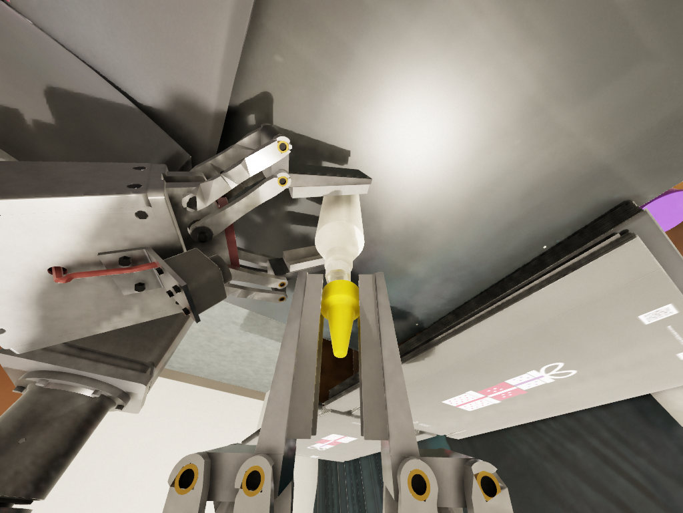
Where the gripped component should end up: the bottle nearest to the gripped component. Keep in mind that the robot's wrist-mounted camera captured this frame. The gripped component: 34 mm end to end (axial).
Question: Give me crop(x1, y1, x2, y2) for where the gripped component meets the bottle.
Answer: crop(240, 220, 400, 380)
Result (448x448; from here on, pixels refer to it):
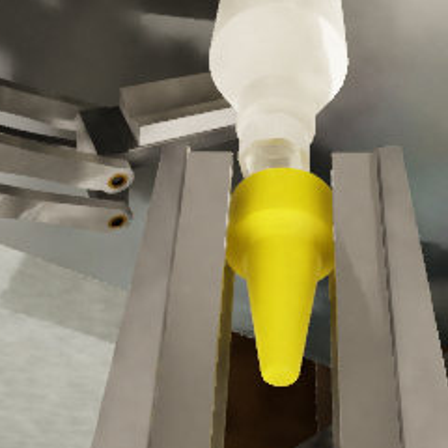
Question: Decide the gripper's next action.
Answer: Swing the gripped component's tail end 4° away from the viewer, pivoting on its leading end. Shift the gripped component 2.0 mm to the left and 5.1 mm away from the viewer. Then push it straight on.
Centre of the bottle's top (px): (274, 164)
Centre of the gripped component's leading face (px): (283, 206)
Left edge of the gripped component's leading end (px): (229, 204)
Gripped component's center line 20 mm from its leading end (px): (281, 295)
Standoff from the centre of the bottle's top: 16.1 mm
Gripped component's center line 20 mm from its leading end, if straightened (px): (281, 301)
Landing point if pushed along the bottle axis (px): (284, 147)
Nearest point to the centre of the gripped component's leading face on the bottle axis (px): (271, 223)
